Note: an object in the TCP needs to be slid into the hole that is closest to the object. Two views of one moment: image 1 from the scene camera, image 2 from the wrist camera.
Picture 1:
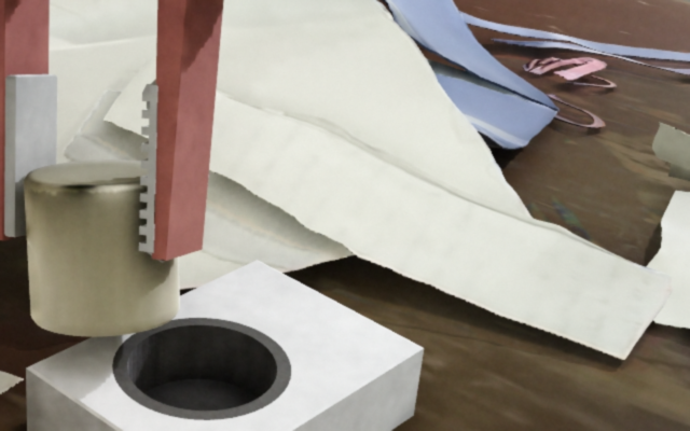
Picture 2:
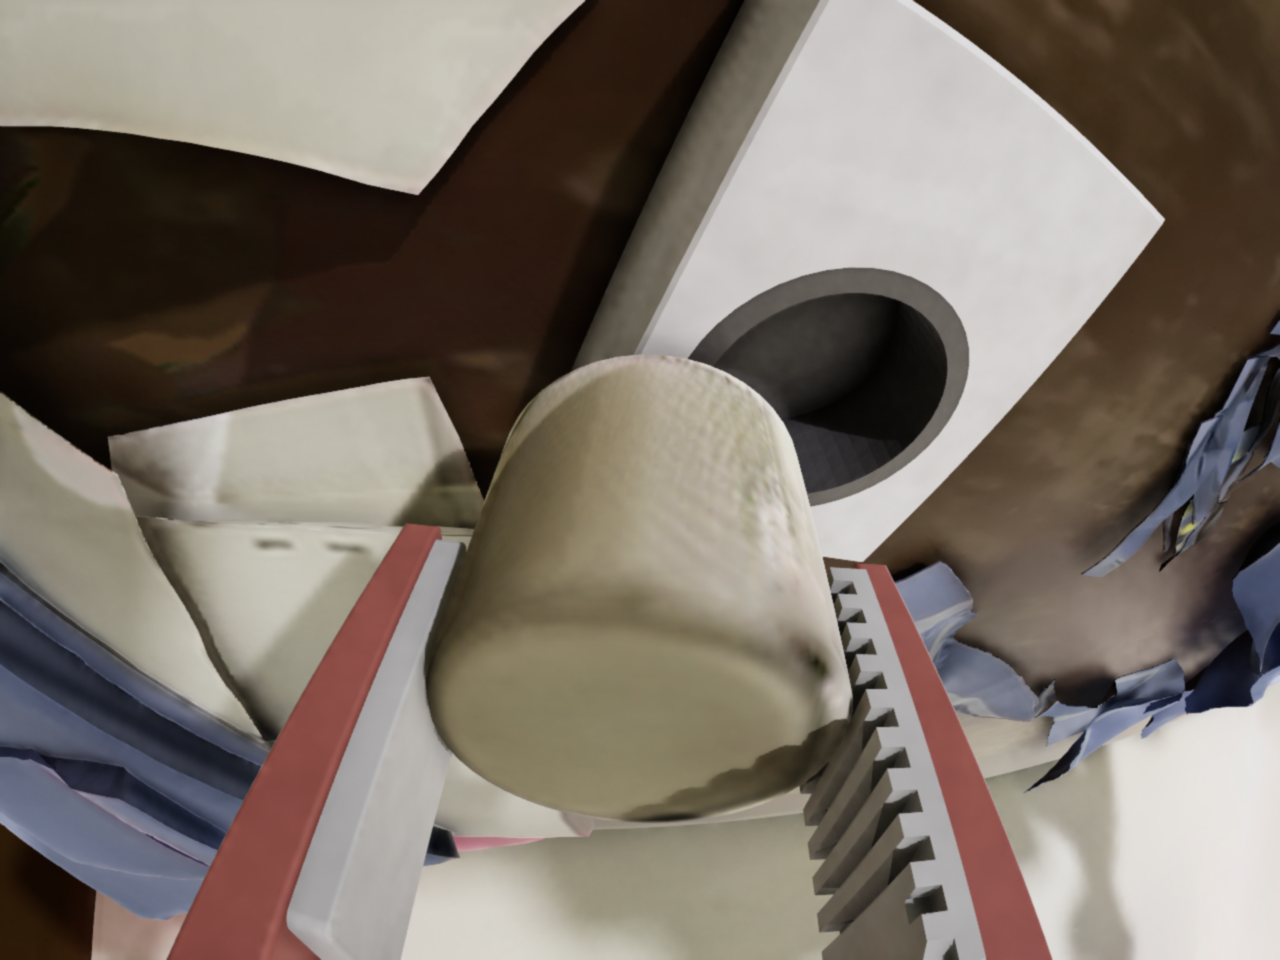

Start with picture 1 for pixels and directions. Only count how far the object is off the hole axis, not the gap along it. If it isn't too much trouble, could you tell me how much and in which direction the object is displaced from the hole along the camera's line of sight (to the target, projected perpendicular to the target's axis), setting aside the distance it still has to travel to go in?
9 mm away from the camera
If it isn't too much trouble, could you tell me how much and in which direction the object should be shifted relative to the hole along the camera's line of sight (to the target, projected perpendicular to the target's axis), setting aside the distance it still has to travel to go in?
9 mm toward the camera
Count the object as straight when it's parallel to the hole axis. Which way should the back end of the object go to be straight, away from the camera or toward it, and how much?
Toward the camera, 14 degrees.
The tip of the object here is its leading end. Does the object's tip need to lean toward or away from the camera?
It needs to lean away from the camera.
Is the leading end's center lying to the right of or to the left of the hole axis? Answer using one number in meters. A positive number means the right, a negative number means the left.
-0.025
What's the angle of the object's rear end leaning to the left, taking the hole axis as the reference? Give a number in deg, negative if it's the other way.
4
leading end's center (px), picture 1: (106,314)
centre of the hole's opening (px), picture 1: (202,365)
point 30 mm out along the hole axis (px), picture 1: (208,265)
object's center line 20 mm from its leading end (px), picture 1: (103,240)
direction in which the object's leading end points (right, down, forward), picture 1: [-0.01, 0.97, 0.24]
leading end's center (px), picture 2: (649,483)
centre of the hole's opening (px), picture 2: (826,407)
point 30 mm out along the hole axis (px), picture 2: (901,584)
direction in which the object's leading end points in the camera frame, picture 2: [0.04, -0.60, 0.80]
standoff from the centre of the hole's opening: 0.009 m
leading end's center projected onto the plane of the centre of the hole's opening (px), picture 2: (641,432)
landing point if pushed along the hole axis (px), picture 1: (105,344)
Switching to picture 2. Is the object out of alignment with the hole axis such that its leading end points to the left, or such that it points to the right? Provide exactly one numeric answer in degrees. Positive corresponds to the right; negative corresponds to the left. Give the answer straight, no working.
5
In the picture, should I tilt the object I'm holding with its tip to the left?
Yes
